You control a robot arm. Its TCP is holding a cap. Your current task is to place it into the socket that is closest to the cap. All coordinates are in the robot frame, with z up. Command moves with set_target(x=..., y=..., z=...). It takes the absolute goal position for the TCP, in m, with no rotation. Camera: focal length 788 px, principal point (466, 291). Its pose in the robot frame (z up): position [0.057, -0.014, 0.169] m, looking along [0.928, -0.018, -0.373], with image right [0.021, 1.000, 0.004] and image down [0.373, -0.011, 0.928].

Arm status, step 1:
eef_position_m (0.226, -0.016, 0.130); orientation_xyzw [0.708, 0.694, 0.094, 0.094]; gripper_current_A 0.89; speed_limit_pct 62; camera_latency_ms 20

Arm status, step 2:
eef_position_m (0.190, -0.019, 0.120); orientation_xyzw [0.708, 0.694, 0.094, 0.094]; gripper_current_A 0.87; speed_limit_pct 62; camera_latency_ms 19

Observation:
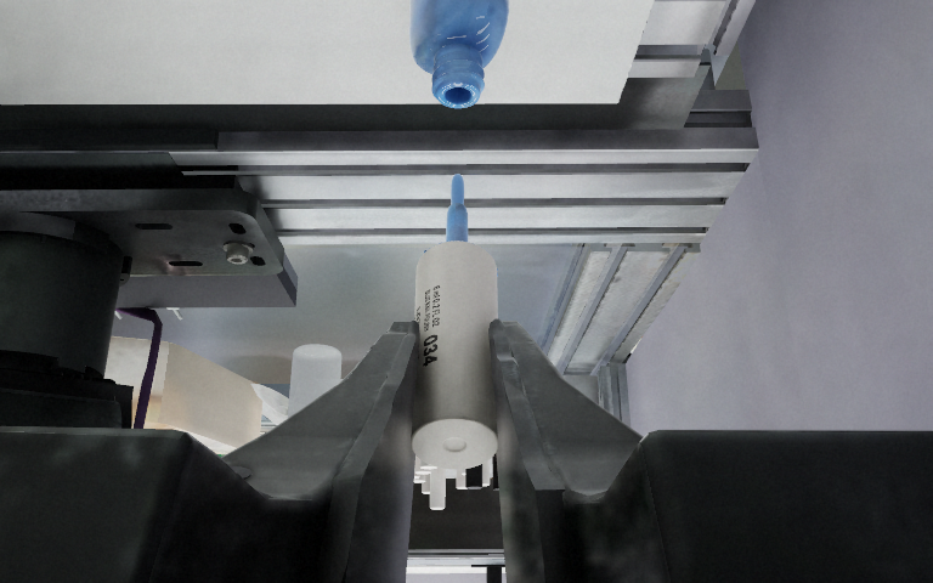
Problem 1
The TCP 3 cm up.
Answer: set_target(x=0.190, y=-0.019, z=0.150)
